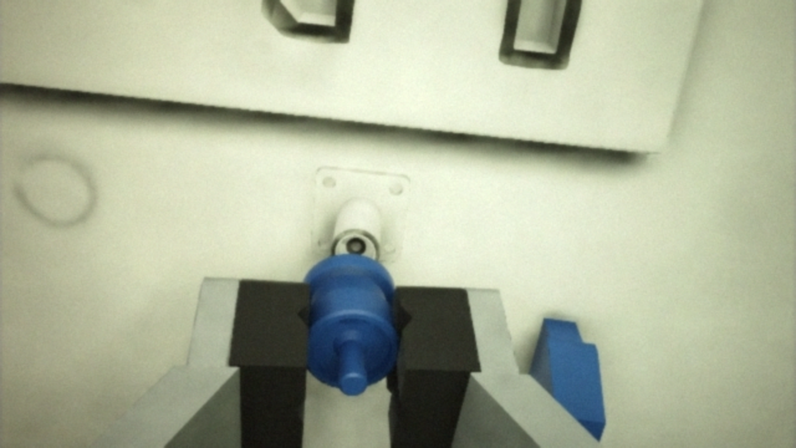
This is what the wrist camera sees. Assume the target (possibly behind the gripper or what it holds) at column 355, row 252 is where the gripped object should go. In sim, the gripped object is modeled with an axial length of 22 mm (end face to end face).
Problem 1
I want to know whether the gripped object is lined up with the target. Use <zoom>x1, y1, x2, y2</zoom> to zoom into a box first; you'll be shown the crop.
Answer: <zoom>210, 198, 460, 448</zoom>
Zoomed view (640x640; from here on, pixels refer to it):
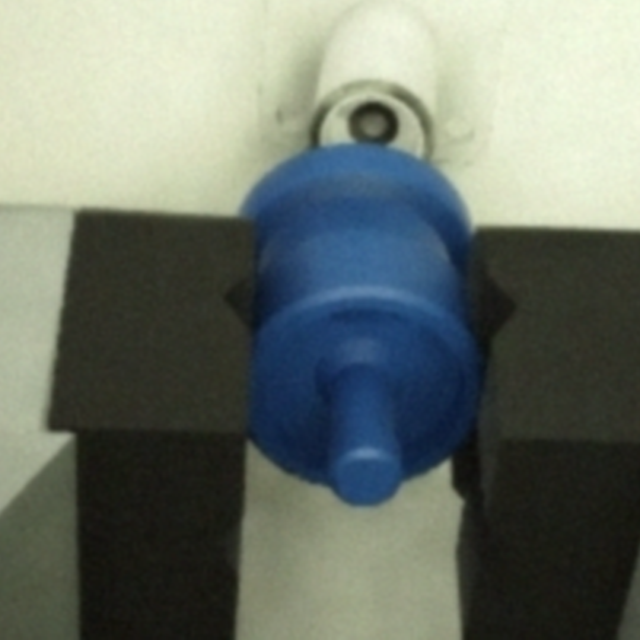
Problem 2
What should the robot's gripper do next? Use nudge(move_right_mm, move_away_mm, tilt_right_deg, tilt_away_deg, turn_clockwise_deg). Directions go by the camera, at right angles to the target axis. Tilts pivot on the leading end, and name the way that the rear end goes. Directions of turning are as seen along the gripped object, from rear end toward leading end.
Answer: nudge(0.4, 0.0, -5, -3, 0)
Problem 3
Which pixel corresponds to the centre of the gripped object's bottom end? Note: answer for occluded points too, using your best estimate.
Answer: [352, 243]
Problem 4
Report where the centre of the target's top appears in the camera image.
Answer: [371, 139]
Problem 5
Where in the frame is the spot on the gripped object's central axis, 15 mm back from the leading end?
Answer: [360, 393]
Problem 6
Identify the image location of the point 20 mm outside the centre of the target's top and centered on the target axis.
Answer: [353, 293]
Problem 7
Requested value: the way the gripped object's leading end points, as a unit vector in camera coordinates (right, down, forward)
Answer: [-0.08, -0.46, 0.88]
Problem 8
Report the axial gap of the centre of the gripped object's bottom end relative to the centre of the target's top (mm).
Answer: 14.1
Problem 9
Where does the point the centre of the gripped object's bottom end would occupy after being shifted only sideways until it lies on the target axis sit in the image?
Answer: [359, 243]
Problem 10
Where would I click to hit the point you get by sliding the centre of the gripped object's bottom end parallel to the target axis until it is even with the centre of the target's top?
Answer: [365, 139]
